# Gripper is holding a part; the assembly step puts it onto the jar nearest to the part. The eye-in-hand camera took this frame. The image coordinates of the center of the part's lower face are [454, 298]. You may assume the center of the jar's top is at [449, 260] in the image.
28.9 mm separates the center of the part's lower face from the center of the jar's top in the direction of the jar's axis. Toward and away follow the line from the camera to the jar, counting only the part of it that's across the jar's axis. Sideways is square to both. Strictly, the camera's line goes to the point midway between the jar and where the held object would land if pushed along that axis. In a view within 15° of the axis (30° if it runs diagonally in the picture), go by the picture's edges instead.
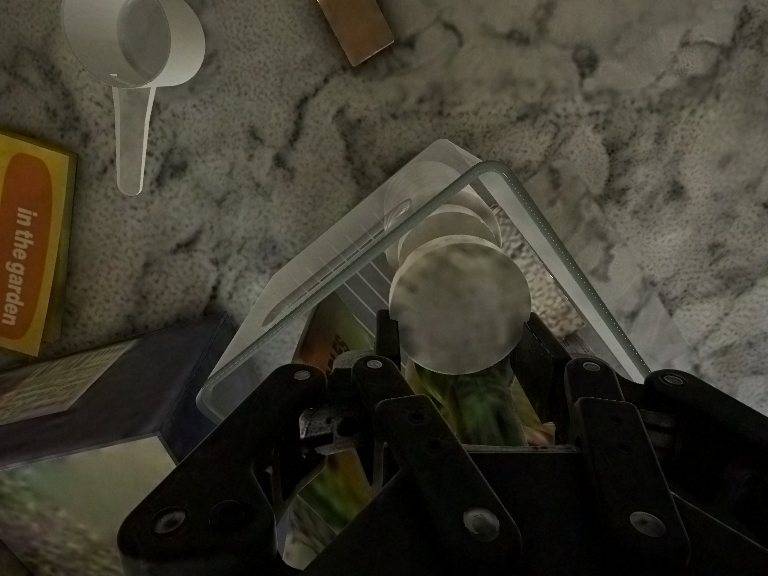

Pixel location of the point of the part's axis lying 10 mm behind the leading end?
[459, 308]
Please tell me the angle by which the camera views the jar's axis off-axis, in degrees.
22°
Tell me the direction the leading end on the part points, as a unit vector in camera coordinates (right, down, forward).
[-0.01, -0.30, 0.95]
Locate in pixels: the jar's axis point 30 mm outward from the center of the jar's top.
[460, 290]
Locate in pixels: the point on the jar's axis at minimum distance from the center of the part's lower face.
[460, 289]
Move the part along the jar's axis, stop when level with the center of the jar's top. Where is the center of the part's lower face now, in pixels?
[444, 269]
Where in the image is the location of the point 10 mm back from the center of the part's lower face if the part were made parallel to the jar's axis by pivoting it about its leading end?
[459, 311]
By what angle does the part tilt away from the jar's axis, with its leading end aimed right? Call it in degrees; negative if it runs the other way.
-2
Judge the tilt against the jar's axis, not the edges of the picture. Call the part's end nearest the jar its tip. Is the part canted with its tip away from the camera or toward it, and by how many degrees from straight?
Tip away from the camera, 5°
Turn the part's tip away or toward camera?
toward
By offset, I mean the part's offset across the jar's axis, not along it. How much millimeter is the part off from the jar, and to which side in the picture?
3 mm to the left
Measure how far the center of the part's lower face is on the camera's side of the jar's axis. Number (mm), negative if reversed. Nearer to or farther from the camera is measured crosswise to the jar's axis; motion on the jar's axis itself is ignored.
-3
